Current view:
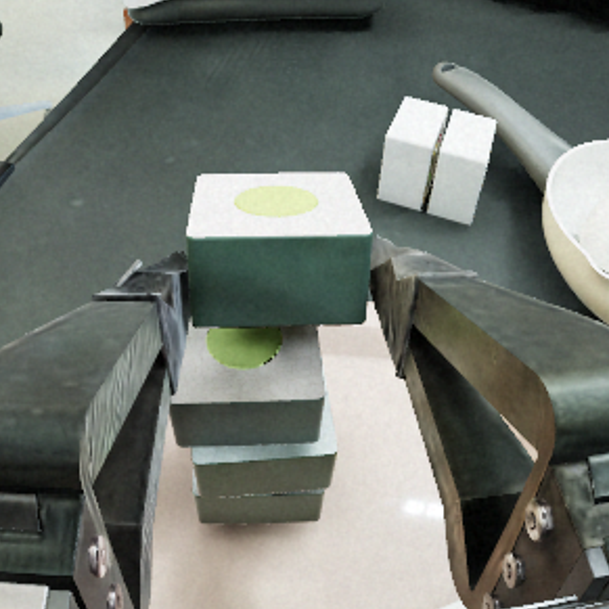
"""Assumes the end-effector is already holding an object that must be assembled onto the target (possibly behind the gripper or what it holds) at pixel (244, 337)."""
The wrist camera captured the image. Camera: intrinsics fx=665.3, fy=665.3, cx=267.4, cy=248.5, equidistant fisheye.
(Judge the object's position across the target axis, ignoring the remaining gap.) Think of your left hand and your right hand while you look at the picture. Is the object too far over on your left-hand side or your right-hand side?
It's too far over on the right-hand side.
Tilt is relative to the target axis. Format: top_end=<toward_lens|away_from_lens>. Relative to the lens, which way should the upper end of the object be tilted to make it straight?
top_end=toward_lens
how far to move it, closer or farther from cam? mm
closer, 3.4 mm
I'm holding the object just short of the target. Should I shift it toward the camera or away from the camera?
I should shift it toward the camera.
